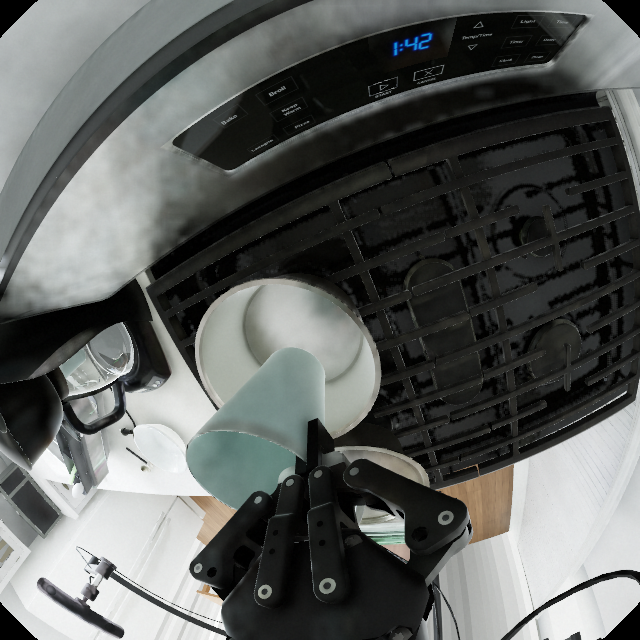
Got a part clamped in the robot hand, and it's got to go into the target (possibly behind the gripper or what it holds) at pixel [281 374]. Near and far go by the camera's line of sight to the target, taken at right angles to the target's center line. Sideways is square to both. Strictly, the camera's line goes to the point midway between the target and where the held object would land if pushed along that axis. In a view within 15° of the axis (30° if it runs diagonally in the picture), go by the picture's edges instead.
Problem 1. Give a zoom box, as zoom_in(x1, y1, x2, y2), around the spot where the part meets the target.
zoom_in(150, 150, 500, 500)
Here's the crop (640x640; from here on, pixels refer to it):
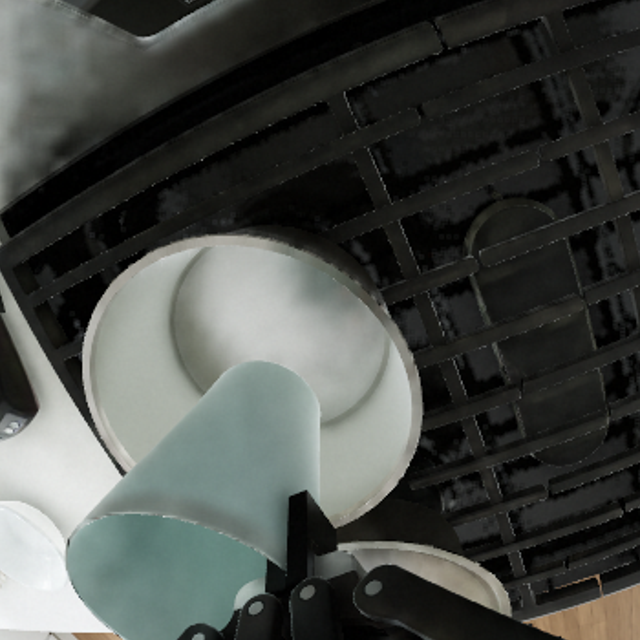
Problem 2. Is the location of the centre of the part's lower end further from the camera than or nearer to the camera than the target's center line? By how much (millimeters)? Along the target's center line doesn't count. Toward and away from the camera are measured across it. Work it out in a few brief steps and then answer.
Leading end at (266, 406), target at (240, 410)
Gap along the axis ≈ 3.3 mm
Pushed straight in, it lands at (267, 403)
Its miss has a component of 17.9 px nearer to the camera
Scale that way ≈ 1.57 px/mm
Offset = 17.9 / 1.57 = 11.4 mm
Answer: nearer, 11.4 mm
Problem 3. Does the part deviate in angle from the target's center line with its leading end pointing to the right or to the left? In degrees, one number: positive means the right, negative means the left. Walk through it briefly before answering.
Leading end at (266, 406)
50 mm back along its center line: (241, 466)
If it were straight, that would be at (241, 464)
The difference has a component of 1.2 px to the right
At about 2.3 px/mm, that's 1.2 / 2.3 = 0.5 mm
Its tail end leans asin(0.5 / 50) = 1° that way, so its leading end points to the left
Answer: -1
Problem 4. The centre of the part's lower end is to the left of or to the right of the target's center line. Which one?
right
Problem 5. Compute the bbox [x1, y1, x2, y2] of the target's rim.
[91, 245, 411, 533]
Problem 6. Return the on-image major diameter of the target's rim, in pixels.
330 px
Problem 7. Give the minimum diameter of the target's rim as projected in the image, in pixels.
274 px
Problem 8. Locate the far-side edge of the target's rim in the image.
(193, 515)
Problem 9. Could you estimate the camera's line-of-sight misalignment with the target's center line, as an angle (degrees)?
35°
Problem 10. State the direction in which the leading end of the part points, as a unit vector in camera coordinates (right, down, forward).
[0.14, -0.37, 0.92]
